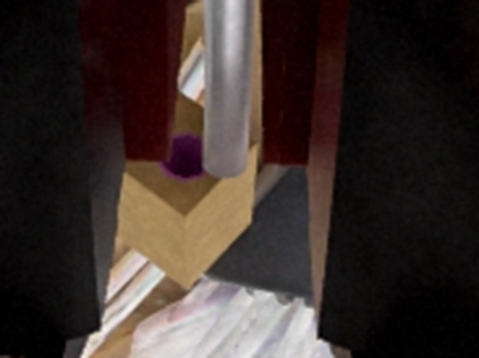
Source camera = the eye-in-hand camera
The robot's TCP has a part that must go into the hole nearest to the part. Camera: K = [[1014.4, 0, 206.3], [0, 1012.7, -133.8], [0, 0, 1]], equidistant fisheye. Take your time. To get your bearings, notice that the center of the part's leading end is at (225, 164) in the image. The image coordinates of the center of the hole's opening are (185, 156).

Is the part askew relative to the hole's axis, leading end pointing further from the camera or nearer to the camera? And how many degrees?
15° nearer
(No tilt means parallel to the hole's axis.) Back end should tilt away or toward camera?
toward
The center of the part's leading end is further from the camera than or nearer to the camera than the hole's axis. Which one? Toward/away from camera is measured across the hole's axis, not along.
Nearer
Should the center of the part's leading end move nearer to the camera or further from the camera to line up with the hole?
Further
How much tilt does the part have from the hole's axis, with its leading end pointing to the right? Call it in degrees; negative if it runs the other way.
0
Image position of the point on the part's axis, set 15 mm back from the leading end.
(227, 91)
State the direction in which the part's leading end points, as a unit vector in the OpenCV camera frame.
[-0.01, 0.89, 0.45]
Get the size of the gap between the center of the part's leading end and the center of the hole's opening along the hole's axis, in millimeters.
6.7
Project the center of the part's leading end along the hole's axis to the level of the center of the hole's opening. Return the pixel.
(224, 185)
